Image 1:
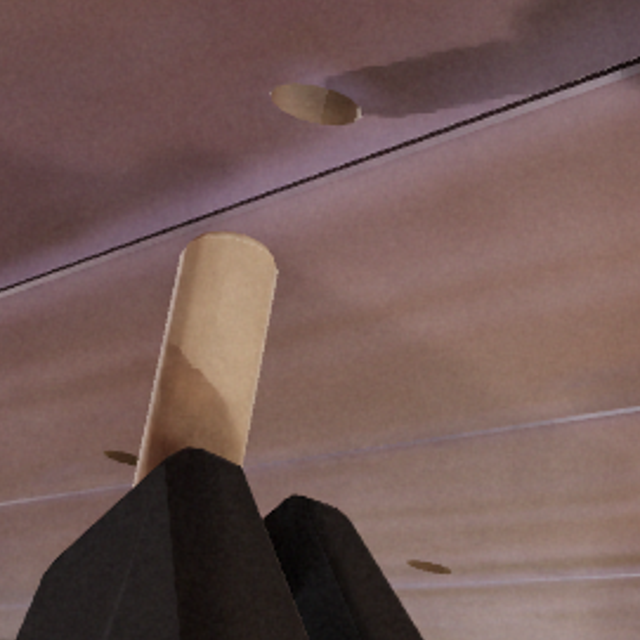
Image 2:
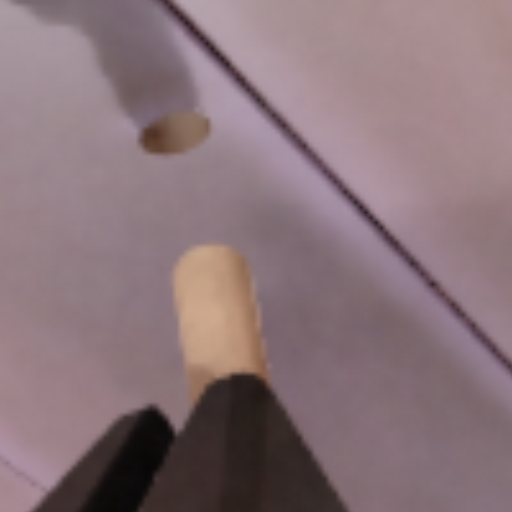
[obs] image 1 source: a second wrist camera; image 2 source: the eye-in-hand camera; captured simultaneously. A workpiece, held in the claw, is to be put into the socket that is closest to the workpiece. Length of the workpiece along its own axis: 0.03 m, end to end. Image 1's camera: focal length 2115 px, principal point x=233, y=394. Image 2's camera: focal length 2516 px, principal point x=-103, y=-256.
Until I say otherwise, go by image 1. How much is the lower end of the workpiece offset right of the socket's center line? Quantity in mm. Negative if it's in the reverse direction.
-2.7

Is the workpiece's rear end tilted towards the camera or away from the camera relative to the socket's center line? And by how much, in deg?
11 degrees towards

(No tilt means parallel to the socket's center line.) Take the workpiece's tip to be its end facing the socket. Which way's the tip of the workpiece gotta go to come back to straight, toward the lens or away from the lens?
Toward

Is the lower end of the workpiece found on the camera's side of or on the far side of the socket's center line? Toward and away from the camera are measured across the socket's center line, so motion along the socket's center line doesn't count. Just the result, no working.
far side

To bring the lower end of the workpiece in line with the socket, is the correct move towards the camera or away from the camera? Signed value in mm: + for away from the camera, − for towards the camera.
-2.3
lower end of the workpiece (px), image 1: x=231, y=252
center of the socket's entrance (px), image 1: x=316, y=104
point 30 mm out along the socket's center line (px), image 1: x=194, y=604
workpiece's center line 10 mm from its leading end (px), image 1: x=201, y=405
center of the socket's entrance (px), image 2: x=175, y=134
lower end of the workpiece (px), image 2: x=210, y=265
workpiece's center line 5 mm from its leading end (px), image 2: x=219, y=320
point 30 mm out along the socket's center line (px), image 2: x=286, y=508
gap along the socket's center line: 9.2 mm
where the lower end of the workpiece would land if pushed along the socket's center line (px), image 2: x=179, y=160
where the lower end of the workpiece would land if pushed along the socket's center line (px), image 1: x=267, y=108
